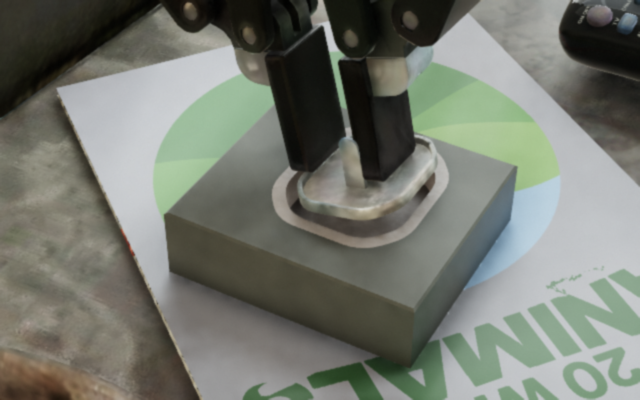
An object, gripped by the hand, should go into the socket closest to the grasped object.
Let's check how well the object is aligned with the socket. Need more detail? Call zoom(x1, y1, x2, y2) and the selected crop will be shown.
zoom(180, 30, 450, 300)
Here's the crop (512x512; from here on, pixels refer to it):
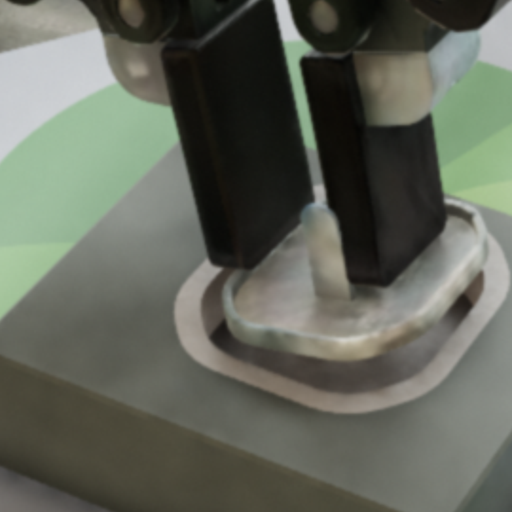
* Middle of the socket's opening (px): [343, 291]
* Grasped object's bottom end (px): [358, 281]
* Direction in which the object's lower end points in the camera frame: [0.18, 0.83, 0.53]
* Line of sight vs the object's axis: 58°
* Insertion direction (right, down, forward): [0.00, 0.76, 0.65]
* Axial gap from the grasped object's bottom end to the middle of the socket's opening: 4 mm
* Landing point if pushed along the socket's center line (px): [357, 304]
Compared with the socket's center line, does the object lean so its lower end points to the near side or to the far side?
Near side
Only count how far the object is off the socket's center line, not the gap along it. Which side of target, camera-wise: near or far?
Near.
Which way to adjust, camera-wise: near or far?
Far.
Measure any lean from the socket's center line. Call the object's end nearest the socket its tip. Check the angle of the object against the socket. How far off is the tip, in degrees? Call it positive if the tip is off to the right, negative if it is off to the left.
+11°
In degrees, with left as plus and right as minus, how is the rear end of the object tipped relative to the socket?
+11°
